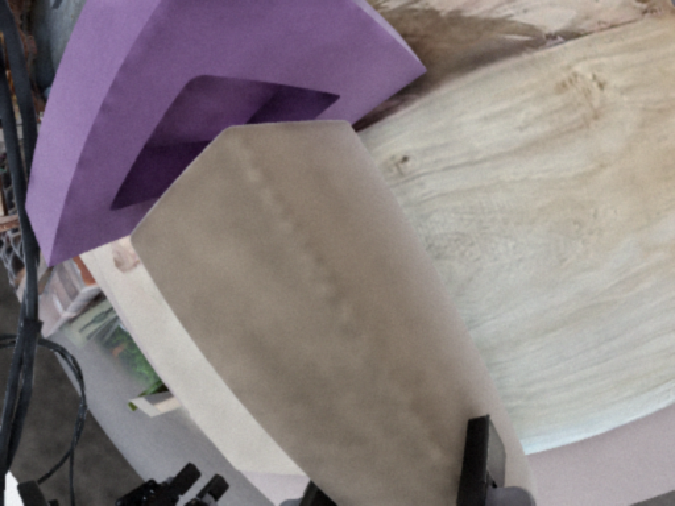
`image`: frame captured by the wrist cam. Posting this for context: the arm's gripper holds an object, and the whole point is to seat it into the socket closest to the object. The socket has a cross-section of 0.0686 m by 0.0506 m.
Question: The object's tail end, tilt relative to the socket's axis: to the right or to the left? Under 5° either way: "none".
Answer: none
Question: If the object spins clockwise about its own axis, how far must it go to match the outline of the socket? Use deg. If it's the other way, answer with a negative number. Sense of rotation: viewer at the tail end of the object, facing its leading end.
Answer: -2
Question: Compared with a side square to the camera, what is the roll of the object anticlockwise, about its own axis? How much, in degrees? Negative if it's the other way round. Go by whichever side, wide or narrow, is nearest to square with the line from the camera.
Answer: +35
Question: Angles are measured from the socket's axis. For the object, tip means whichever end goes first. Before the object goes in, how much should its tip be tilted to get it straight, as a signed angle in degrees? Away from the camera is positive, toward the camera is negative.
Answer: +4°
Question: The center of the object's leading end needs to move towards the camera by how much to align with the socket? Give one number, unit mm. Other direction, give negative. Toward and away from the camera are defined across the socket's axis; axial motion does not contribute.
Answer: +2.9
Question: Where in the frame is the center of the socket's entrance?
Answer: (233, 142)
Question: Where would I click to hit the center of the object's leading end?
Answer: (245, 165)
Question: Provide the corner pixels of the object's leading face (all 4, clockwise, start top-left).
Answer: (226, 121), (346, 117), (254, 184), (124, 237)
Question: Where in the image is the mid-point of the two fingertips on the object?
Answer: (414, 443)
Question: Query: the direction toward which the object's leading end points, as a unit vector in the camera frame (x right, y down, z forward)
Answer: [-0.53, -0.84, -0.14]
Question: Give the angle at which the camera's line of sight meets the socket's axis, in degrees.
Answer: 69°
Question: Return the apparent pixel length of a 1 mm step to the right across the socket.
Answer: 3.3
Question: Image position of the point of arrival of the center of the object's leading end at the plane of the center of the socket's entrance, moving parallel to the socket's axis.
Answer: (233, 145)
